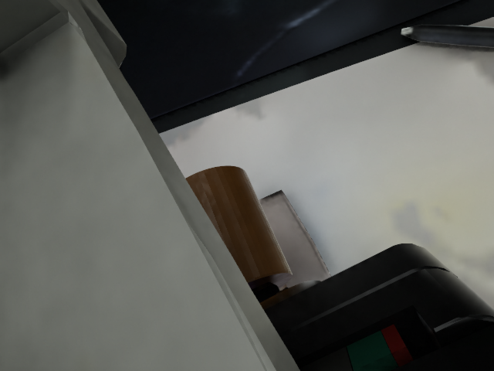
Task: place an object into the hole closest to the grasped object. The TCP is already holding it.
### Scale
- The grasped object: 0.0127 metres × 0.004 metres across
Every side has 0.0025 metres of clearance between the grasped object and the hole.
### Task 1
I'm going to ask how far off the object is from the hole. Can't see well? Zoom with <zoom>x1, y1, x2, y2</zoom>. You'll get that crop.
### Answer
<zoom>210, 210, 330, 330</zoom>
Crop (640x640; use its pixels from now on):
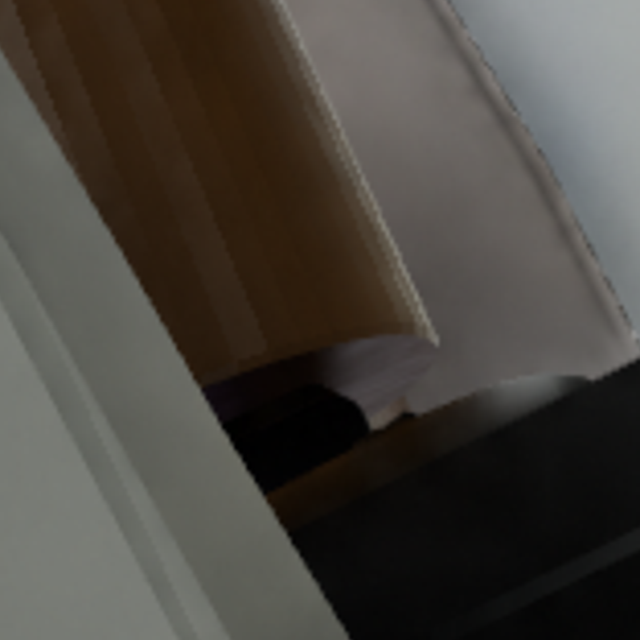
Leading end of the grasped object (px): (258, 431)
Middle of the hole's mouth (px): (202, 451)
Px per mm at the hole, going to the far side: 3.4
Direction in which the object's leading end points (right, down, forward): [-0.40, -0.84, 0.38]

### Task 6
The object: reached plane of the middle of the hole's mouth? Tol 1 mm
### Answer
Yes
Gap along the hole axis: 0.6 mm
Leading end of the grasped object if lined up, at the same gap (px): (206, 460)
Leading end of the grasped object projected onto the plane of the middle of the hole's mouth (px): (254, 422)

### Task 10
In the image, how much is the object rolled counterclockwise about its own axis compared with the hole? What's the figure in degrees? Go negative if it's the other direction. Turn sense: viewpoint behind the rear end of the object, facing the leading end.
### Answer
-9

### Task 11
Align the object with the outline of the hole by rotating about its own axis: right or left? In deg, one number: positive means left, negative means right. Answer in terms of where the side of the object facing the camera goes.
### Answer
9

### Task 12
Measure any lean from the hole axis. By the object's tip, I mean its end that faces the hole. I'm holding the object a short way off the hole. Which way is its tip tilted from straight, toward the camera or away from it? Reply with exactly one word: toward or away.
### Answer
toward

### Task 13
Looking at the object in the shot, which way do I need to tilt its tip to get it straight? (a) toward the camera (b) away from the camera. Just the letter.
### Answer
b

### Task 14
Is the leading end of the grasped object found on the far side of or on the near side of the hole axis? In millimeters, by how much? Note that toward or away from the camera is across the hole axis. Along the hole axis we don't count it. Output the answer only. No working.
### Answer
Near side, 1.9 mm

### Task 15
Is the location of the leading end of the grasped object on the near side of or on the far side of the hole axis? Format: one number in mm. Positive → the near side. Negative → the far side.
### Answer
1.9
